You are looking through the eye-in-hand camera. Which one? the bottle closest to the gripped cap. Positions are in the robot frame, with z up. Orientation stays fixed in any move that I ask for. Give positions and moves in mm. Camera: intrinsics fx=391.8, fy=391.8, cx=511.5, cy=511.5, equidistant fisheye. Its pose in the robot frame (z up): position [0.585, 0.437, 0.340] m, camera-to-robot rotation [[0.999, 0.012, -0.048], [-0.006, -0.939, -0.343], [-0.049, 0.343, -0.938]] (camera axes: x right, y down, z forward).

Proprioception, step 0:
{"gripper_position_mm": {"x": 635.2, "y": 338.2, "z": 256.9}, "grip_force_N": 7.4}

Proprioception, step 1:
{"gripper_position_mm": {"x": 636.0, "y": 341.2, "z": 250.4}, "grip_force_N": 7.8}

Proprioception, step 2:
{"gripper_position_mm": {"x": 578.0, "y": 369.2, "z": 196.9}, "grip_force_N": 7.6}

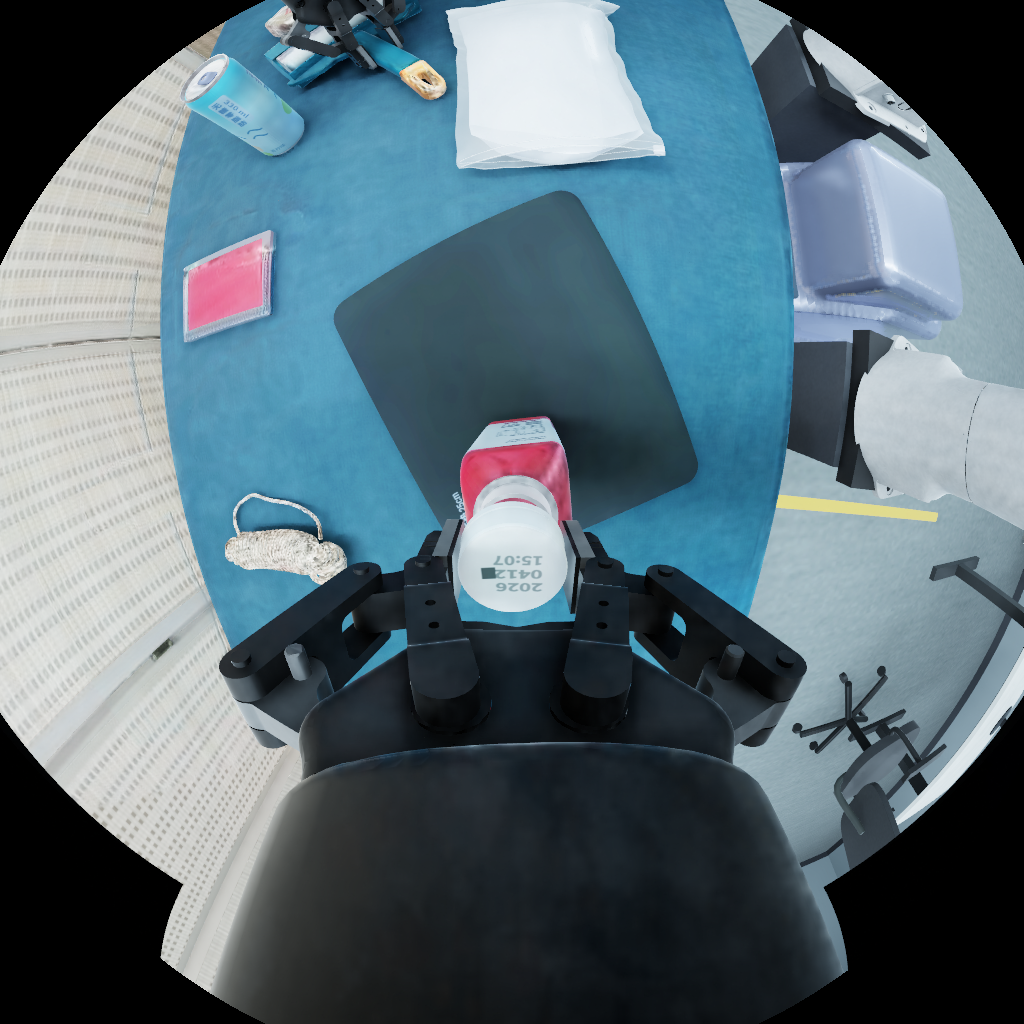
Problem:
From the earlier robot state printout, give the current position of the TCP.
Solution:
{"x": 578.0, "y": 369.2, "z": 196.9}
